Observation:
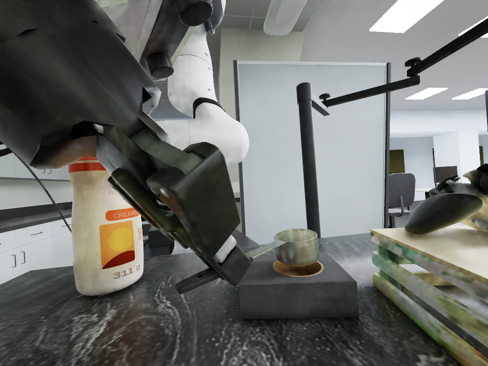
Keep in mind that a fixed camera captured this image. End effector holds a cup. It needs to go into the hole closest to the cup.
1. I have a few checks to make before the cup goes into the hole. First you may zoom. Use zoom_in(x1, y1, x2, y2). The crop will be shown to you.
zoom_in(260, 210, 360, 310)
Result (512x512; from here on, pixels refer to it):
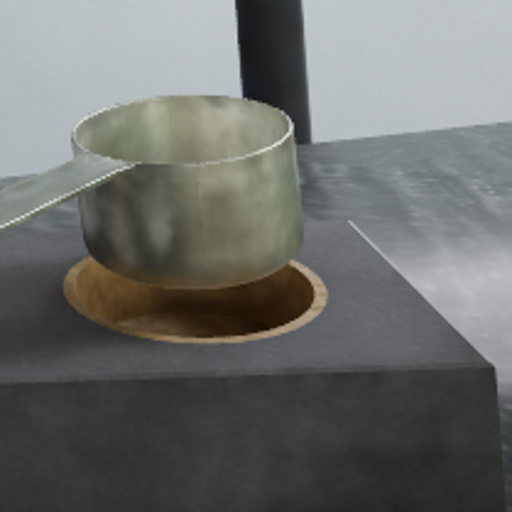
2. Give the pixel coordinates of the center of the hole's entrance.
(191, 285)
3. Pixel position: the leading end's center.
(192, 245)
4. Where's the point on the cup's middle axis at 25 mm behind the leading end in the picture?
(178, 121)
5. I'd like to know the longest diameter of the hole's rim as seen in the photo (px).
240 px
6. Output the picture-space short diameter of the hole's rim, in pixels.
94 px
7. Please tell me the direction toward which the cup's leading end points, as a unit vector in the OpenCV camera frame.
[0.12, 0.99, 0.05]
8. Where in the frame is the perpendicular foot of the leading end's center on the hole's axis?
(188, 246)
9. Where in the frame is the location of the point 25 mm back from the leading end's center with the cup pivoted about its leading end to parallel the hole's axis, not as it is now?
(183, 118)
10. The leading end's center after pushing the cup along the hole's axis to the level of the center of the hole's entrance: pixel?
(195, 284)
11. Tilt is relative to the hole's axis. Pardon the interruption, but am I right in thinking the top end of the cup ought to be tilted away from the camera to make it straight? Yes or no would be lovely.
Yes
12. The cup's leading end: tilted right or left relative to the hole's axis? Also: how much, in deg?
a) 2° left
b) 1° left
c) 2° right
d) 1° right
c
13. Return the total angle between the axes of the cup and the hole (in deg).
4°
